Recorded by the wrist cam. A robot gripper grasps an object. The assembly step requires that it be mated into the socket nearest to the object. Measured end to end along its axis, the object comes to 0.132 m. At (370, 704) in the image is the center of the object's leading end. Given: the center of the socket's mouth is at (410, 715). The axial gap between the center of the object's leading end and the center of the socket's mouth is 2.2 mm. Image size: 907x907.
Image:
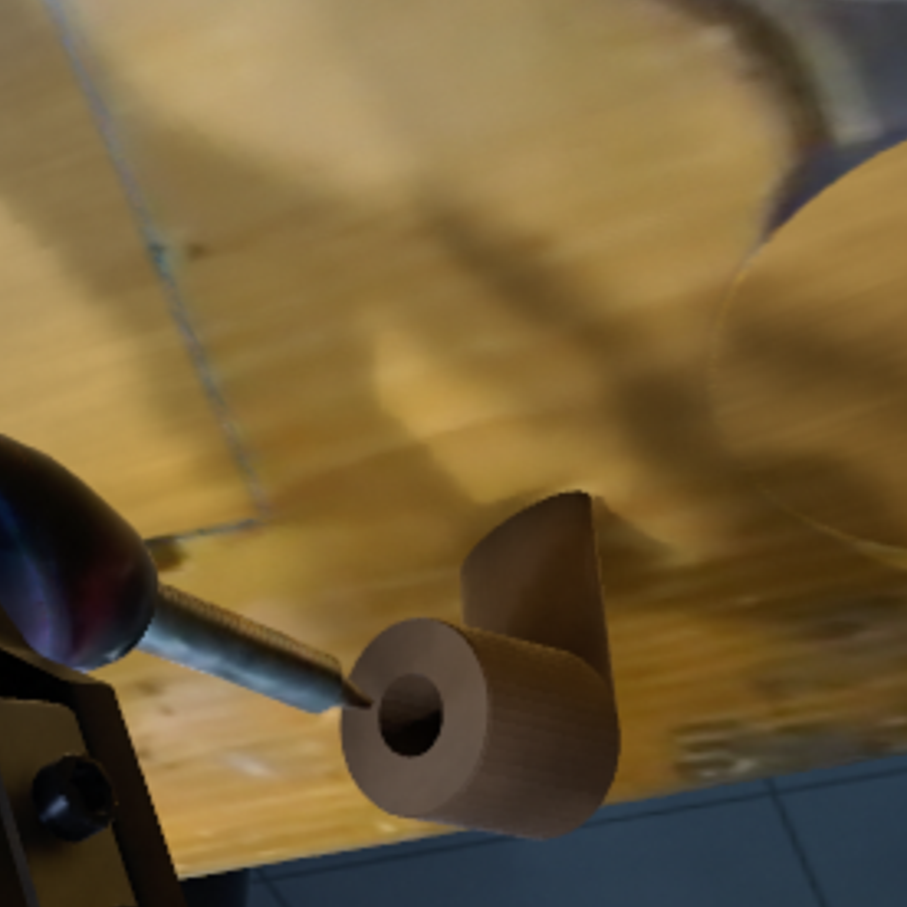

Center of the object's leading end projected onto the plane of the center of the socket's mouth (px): (384, 707)
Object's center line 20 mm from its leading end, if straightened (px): (231, 674)
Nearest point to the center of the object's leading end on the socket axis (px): (395, 712)
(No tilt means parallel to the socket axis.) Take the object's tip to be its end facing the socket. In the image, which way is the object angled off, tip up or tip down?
Tip down
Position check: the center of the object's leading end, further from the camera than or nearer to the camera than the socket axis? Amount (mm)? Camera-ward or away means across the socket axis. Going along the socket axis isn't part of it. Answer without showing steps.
Further, 3.9 mm
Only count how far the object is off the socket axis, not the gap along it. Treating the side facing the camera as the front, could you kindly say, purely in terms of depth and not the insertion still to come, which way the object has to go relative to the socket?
Toward the front
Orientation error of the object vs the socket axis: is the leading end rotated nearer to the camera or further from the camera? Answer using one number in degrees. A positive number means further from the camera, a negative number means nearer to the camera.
5
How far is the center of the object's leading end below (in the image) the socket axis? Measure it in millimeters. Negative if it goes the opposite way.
-0.3
